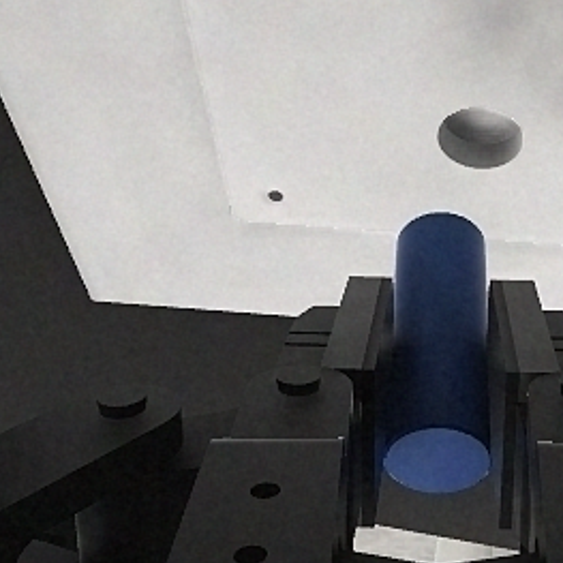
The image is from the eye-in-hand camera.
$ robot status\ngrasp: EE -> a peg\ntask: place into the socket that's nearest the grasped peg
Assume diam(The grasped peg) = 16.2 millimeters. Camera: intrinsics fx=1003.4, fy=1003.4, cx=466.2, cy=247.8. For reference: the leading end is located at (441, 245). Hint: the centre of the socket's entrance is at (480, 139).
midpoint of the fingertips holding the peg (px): (439, 354)
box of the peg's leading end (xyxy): [396, 210, 485, 277]
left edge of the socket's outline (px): (437, 135)
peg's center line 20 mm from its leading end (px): (439, 322)
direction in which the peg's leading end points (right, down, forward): [-0.01, -0.65, 0.76]
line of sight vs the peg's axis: 40 degrees
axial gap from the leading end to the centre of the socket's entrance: 29 mm
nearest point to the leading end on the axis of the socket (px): (470, 252)
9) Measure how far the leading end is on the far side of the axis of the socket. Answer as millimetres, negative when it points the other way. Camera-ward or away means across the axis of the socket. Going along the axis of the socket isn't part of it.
-1
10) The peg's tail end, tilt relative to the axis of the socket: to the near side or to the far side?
near side
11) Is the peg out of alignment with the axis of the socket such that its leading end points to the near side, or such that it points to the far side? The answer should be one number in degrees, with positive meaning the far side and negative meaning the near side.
11
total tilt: 12 degrees
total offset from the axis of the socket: 6 mm
